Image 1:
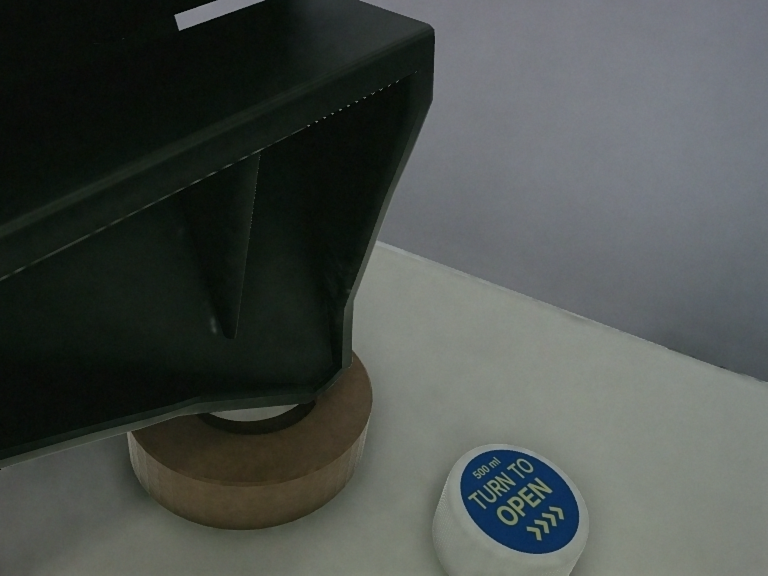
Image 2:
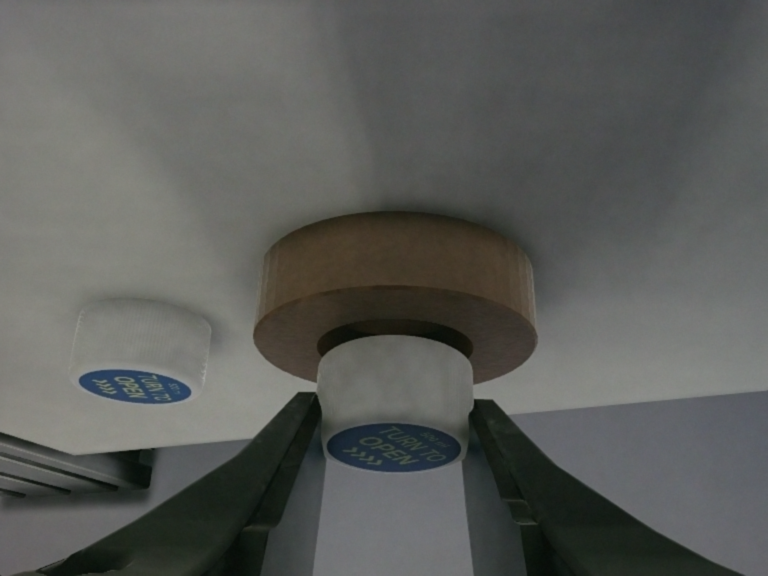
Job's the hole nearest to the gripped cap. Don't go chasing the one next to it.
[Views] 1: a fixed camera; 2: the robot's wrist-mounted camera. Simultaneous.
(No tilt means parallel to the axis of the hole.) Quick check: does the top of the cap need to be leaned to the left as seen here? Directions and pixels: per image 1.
No.
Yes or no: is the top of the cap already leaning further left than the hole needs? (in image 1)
yes
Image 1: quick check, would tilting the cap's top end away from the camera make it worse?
no
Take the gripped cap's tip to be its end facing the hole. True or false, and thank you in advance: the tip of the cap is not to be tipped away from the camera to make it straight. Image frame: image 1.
True
